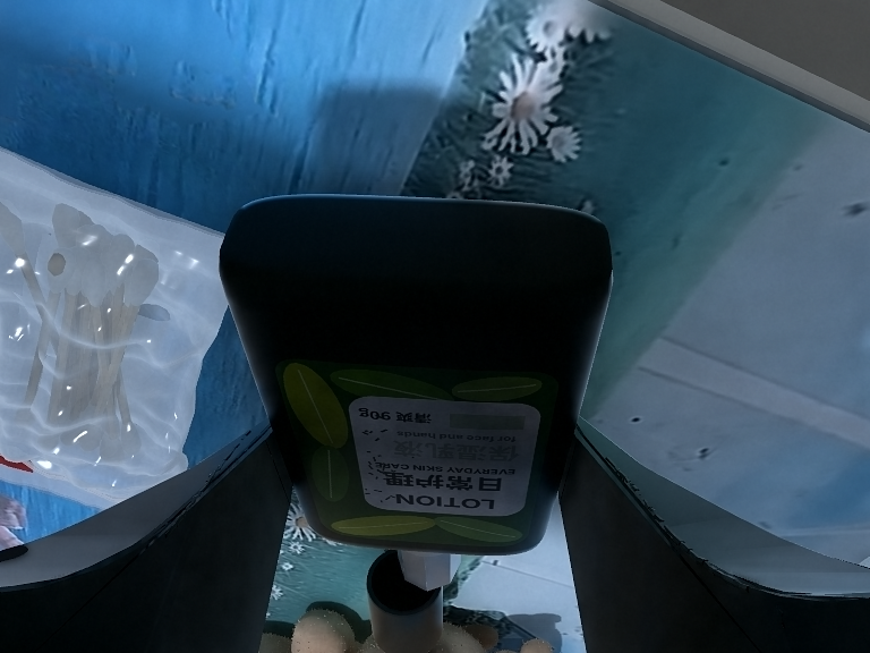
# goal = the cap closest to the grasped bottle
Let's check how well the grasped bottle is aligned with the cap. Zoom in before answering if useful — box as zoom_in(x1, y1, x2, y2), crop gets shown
zoom_in(290, 333, 610, 653)
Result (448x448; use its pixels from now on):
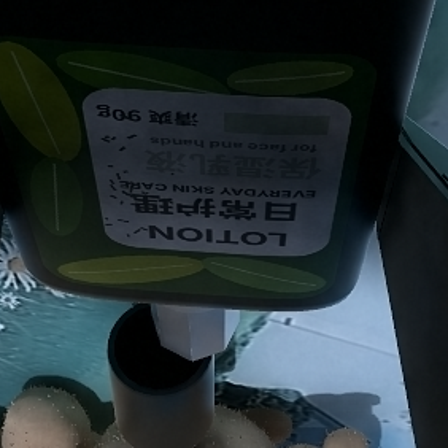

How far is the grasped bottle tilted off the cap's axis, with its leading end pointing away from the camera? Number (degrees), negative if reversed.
9

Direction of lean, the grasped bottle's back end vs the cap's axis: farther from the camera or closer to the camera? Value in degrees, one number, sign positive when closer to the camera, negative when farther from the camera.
9

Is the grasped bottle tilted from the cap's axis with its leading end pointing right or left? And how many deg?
1° right

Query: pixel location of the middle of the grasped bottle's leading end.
(195, 317)

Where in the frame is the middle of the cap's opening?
(160, 345)

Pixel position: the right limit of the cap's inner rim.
(206, 342)

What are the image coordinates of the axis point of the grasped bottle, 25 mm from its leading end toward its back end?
(192, 258)

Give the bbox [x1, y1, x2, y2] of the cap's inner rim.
[114, 304, 206, 389]

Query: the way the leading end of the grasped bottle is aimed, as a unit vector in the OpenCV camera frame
[0.01, 0.66, 0.75]

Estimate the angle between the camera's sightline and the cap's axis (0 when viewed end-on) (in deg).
31

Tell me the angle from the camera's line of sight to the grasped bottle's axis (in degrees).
23

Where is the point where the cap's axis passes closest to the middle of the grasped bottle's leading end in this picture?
(158, 318)

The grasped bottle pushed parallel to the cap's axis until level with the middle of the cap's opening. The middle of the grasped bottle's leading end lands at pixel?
(196, 344)
